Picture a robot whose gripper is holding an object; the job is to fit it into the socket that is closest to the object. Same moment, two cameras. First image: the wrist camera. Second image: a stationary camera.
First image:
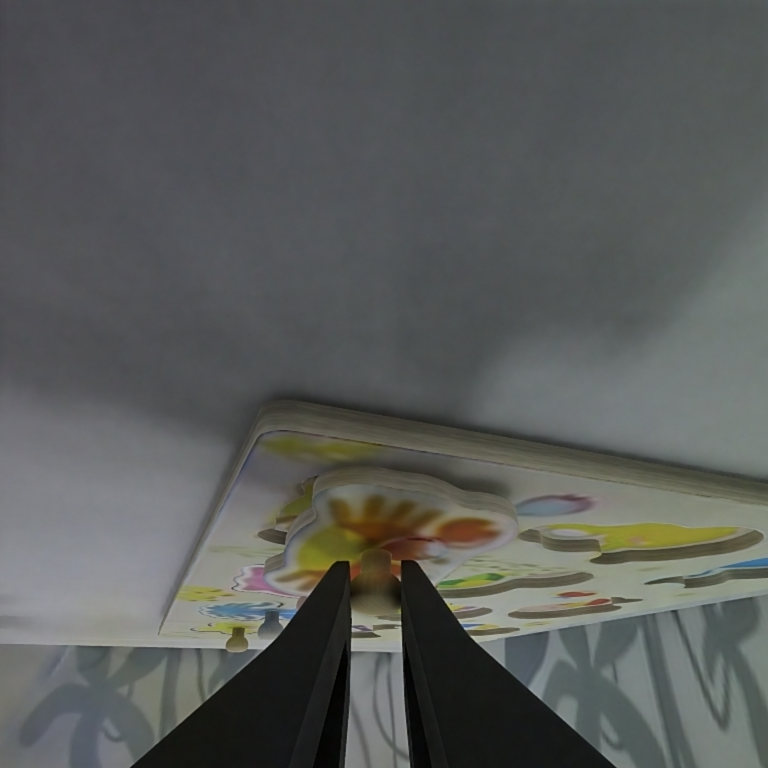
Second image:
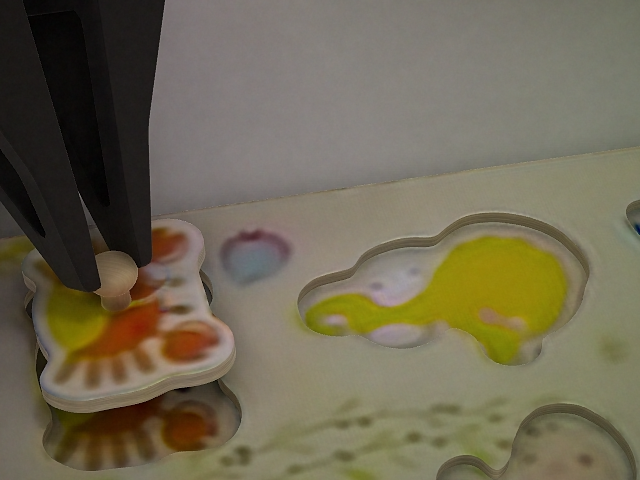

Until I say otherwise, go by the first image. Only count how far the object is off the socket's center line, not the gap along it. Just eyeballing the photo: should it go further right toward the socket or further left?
It should go further left.

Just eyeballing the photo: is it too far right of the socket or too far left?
It's too far right.

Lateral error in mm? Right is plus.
3.0 mm

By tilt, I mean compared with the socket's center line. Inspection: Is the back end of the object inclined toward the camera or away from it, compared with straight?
The back end is inclined 11° toward the camera.

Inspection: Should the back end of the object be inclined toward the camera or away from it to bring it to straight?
The back end should be inclined 11° away from the camera.

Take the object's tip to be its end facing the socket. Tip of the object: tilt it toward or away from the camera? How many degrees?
Toward, 11°

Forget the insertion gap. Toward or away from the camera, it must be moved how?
Away from the camera
